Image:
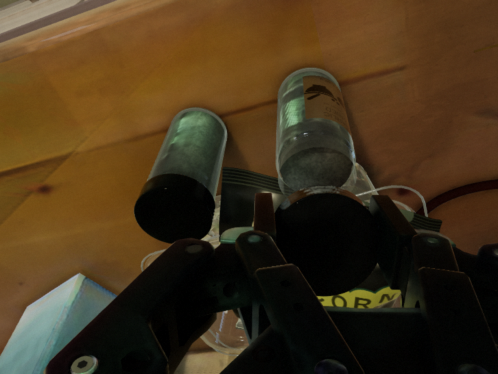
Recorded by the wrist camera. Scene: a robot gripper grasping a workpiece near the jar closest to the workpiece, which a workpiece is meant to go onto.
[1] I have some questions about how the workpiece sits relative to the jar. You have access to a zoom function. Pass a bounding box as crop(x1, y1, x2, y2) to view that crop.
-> crop(230, 70, 480, 320)
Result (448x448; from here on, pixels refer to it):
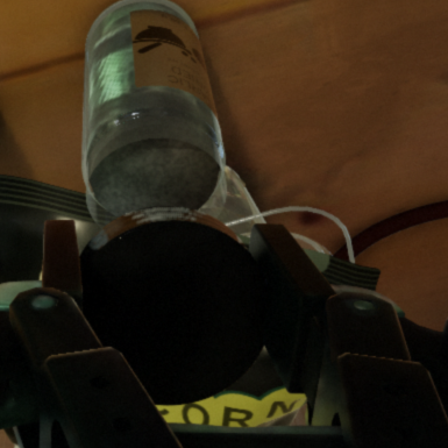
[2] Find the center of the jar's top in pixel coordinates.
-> [153, 177]
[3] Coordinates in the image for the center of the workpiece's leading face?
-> [163, 295]
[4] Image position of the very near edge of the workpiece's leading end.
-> [150, 206]
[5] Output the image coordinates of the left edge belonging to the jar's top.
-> [90, 184]
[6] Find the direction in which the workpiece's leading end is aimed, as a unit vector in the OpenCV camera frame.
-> [0.05, -0.27, 0.96]
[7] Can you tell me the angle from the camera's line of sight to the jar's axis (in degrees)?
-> 38 degrees
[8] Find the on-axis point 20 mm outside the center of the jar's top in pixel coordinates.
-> [158, 223]
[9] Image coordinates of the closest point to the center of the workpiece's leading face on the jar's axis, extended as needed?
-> [165, 299]
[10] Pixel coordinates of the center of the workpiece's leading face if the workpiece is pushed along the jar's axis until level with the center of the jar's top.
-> [151, 173]
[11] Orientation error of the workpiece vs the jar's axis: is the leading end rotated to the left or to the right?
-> Left
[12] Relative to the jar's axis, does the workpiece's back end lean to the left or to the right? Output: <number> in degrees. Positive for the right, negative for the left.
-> +5
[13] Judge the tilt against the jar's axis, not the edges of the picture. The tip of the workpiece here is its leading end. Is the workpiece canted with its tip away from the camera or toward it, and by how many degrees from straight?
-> Tip away from the camera, 24°
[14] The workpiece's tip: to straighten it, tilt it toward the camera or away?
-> Toward, by 24°.
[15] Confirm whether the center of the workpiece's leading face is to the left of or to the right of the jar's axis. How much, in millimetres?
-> Left, 0.5 mm
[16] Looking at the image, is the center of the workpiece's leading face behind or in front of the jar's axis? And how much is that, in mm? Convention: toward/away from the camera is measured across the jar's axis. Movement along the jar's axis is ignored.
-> In front, 1.5 mm
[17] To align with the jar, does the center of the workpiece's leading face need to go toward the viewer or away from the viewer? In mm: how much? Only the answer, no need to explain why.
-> Away, 1.5 mm
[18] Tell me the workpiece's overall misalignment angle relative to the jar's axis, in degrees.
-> 25 degrees
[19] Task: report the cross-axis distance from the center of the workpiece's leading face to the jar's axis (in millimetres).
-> 1.6 mm
